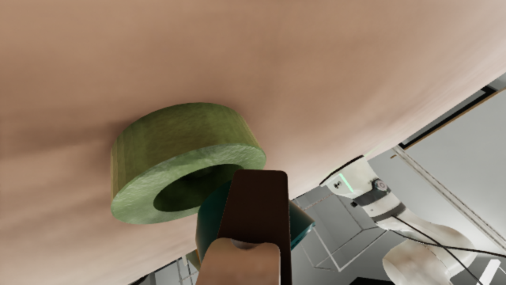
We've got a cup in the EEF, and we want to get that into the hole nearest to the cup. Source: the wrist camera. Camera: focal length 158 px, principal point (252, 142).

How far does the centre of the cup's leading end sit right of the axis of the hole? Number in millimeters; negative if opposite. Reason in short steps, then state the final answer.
Leading end at (229, 199), hole at (205, 189)
Gap along the axis ≈ 12.5 mm
Pushed straight in, it lands at (222, 183)
Its miss has a component of 19.0 px right
Scale that way ≈ 1.51 px/mm
Offset = 19.0 / 1.51 = 12.6 mm
So: 12.6

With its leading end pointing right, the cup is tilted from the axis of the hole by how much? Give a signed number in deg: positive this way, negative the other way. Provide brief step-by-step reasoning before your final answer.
Leading end at (229, 199)
10 mm back along its center line: (237, 211)
If it were straight, that would be at (234, 213)
The difference has a component of 2.7 px right
At about 1.61 px/mm, that's 2.7 / 1.61 = 1.7 mm
Its tail end leans asin(1.7 / 10) = 10° that way, so its leading end points left
So: -10

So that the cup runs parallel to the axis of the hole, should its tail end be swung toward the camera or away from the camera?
away

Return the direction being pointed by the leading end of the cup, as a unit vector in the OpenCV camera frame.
[-0.59, -0.58, 0.56]

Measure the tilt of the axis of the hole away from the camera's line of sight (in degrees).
69°
